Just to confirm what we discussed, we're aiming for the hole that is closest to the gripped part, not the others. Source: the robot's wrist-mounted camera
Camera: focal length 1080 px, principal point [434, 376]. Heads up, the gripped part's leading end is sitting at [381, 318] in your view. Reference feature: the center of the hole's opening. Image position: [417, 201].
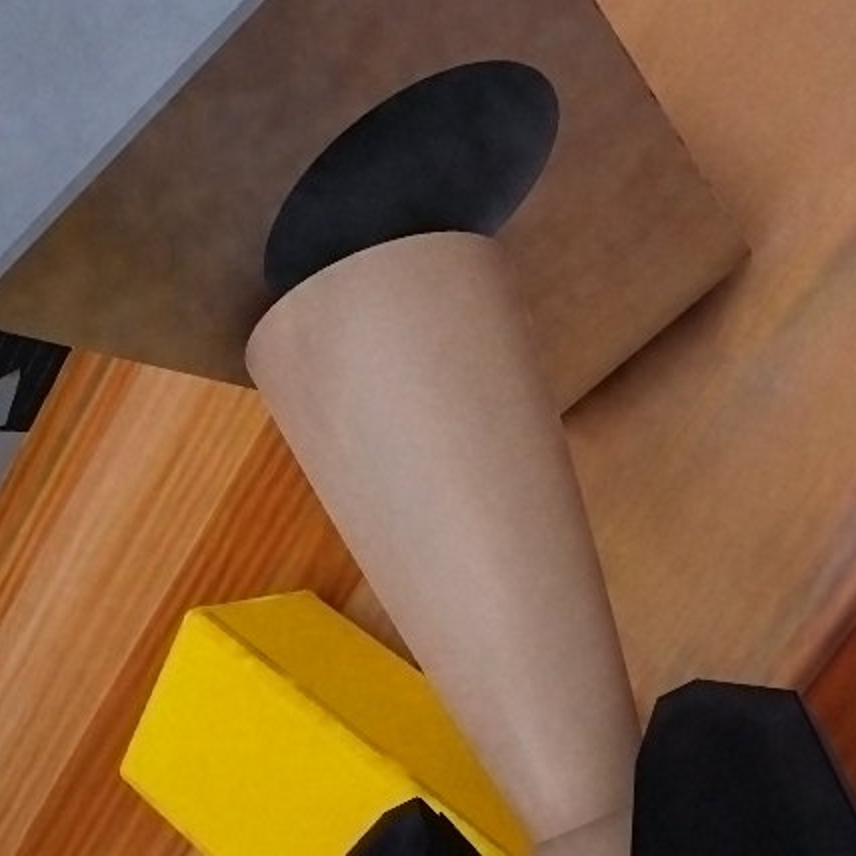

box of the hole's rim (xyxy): [264, 60, 558, 319]
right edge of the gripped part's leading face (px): [509, 253]
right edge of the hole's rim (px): [557, 96]
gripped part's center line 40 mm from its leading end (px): [585, 795]
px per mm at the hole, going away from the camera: 6.3
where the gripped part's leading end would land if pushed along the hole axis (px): [357, 283]
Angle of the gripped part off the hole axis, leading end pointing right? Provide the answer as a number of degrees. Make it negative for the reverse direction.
11.1
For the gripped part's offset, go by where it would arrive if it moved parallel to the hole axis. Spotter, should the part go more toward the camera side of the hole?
Yes
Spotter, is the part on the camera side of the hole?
No
